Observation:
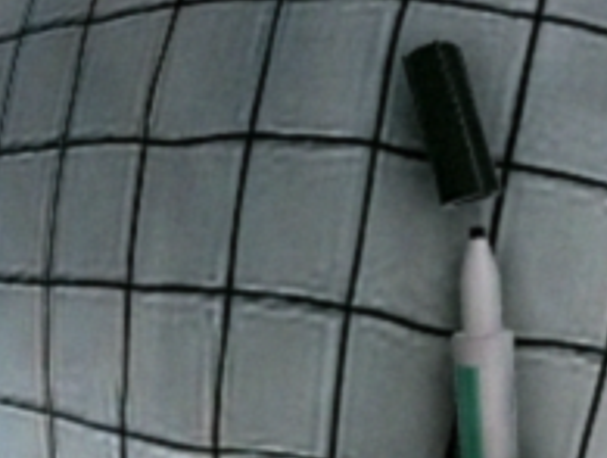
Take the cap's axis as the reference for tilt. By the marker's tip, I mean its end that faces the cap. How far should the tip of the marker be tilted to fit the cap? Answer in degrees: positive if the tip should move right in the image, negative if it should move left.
-12°

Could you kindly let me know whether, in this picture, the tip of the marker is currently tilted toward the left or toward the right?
The tip is tilted toward the right.
